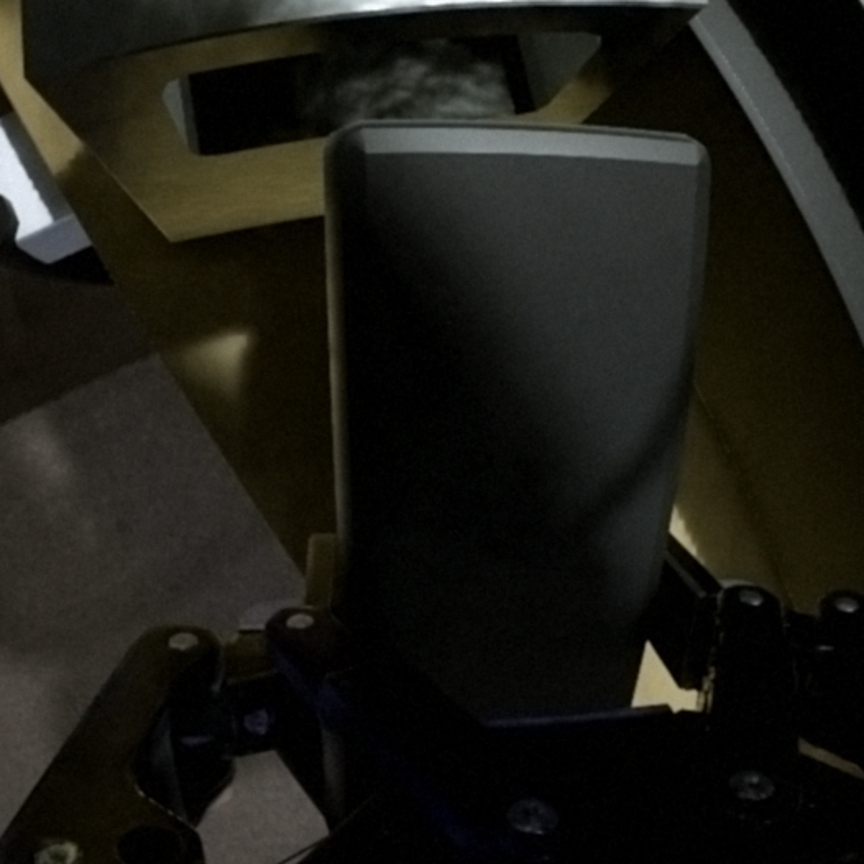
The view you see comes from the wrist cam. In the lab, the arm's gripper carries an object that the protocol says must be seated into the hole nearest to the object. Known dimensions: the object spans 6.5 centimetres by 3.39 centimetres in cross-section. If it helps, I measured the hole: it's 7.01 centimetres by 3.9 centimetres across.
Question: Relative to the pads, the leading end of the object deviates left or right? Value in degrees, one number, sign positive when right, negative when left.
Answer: -1
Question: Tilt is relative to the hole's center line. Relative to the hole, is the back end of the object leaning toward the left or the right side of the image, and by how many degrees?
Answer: Toward the left side, 11 degrees
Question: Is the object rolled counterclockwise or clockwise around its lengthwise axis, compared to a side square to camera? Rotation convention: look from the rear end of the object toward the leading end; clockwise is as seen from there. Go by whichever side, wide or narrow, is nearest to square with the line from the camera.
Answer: Clockwise
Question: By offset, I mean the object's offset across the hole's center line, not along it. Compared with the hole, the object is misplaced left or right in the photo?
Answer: Right
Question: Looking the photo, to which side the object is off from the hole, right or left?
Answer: Right
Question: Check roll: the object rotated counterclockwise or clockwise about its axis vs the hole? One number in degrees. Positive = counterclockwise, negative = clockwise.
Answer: 1
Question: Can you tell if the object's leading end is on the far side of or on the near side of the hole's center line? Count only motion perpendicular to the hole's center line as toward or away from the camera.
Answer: Far side
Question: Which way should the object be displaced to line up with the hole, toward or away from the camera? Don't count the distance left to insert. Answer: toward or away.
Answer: toward
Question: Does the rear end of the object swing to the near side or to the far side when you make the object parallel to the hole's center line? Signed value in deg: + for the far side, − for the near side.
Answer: -17
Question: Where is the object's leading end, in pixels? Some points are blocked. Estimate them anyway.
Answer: (512, 124)
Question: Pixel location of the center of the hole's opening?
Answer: (381, 92)
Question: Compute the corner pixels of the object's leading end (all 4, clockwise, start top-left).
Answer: (328, 126), (338, 119), (712, 137), (634, 134)
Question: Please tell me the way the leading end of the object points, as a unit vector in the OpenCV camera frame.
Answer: [-0.02, -0.91, -0.41]
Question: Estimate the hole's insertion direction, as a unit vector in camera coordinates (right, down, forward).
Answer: [-0.17, -0.98, -0.10]
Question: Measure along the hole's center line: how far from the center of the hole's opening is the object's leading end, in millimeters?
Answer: 8.2 mm
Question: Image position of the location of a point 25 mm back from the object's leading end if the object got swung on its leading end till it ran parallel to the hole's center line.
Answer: (540, 261)
